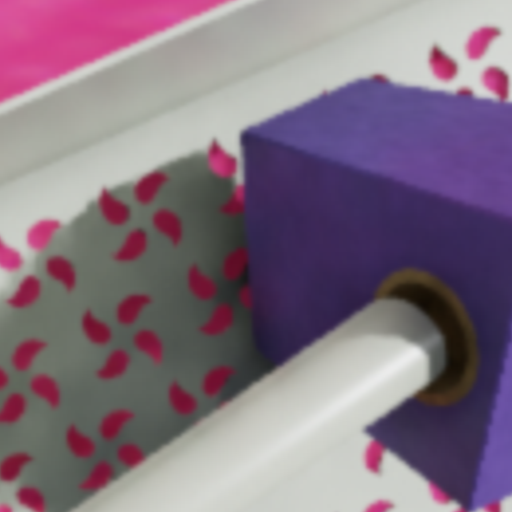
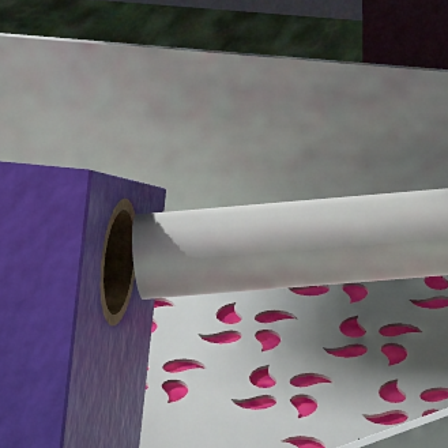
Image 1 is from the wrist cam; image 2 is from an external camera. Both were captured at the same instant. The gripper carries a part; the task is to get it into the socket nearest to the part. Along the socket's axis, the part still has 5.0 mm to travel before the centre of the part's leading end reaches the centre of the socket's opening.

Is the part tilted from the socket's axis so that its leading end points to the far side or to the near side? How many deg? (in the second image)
6° to the near side
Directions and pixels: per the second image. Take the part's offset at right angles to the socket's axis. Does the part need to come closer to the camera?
No.
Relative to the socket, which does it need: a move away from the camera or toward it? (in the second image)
away
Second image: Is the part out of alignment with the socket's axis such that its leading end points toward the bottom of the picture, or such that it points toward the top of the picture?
down
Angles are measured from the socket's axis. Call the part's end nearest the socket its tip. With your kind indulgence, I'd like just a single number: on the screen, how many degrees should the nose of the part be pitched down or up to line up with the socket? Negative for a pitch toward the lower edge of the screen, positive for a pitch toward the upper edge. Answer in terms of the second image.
+10°
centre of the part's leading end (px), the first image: [401, 341]
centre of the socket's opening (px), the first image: [420, 339]
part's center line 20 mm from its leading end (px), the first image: [312, 403]
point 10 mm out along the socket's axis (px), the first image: [369, 361]
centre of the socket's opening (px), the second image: [119, 262]
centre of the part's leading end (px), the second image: [139, 256]
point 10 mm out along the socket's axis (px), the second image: [165, 266]
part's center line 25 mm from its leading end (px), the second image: [260, 247]
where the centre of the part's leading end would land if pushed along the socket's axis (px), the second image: [116, 254]
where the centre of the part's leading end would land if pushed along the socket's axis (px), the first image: [427, 330]
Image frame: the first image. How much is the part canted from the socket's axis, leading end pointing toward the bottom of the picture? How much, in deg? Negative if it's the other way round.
-11
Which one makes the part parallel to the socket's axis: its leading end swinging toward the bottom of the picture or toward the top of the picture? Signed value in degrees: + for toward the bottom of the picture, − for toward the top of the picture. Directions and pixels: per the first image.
11
